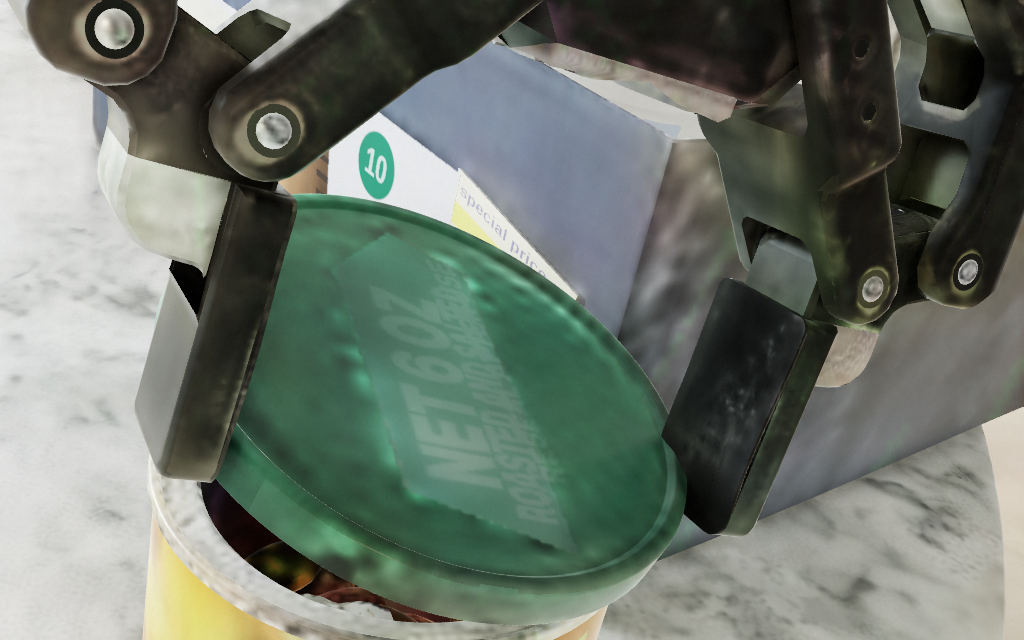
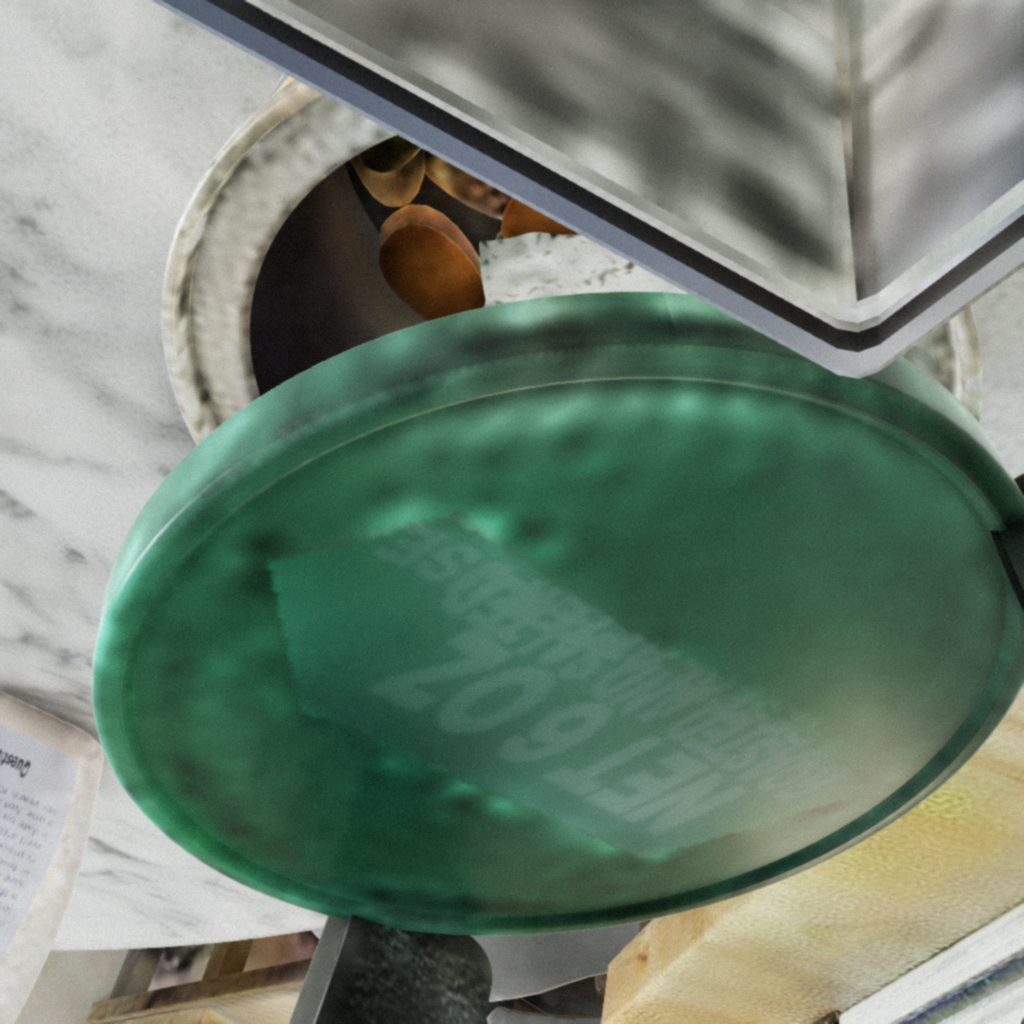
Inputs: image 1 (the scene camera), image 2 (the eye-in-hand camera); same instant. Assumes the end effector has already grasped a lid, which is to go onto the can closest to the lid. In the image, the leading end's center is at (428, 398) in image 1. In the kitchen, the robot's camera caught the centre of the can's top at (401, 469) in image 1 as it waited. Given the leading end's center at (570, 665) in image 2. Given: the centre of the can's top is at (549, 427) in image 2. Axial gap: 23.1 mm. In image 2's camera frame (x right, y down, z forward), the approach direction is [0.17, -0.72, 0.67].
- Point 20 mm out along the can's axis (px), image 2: (517, 569)
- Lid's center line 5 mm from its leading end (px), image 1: (442, 375)
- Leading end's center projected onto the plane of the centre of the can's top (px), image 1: (404, 511)

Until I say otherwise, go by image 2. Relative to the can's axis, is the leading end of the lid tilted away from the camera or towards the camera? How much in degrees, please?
Away, 3.4°

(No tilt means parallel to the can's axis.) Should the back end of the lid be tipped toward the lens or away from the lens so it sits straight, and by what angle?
Away from the lens, 3.4°
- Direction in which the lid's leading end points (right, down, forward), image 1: [-0.45, 0.74, 0.50]
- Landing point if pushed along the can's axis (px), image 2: (599, 497)

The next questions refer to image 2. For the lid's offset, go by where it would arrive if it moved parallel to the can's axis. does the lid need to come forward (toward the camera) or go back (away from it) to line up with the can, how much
forward, 9 mm
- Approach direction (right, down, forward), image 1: [-0.21, 0.85, 0.48]
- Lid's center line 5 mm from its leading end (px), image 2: (577, 707)

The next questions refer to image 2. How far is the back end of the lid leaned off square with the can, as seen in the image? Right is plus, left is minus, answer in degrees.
15.2°

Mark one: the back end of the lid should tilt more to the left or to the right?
left
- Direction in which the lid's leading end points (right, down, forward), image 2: [-0.10, -0.71, 0.70]
